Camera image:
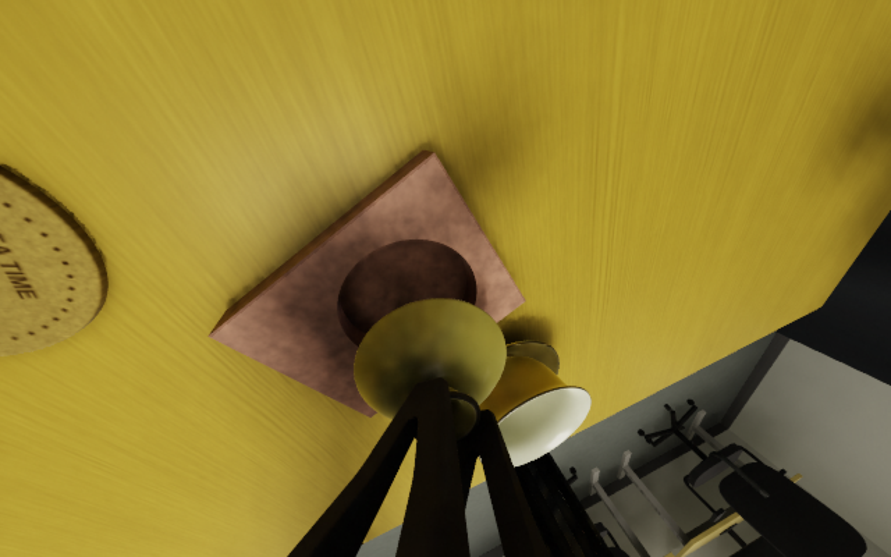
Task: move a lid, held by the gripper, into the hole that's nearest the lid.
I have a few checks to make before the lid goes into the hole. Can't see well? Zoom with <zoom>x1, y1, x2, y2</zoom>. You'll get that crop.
<zoom>210, 190, 550, 530</zoom>
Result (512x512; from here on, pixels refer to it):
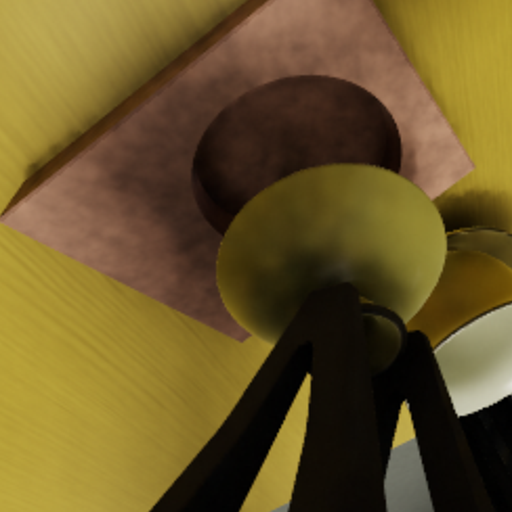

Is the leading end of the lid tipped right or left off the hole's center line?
right

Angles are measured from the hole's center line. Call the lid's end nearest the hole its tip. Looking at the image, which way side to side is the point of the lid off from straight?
Right

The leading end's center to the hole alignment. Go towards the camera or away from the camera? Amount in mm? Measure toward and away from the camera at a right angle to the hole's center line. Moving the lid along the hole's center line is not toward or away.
towards, 16.5 mm

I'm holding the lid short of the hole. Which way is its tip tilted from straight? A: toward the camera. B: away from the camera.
B

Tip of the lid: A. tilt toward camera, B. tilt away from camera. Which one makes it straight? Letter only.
A
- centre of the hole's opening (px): [304, 174]
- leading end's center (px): [336, 264]
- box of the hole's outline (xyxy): [191, 75, 401, 253]
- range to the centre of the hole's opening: 15.1 cm
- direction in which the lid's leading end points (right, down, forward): [-0.19, -0.37, 0.91]
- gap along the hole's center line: 31.6 mm
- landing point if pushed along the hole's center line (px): [316, 205]
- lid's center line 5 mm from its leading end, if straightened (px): [341, 275]
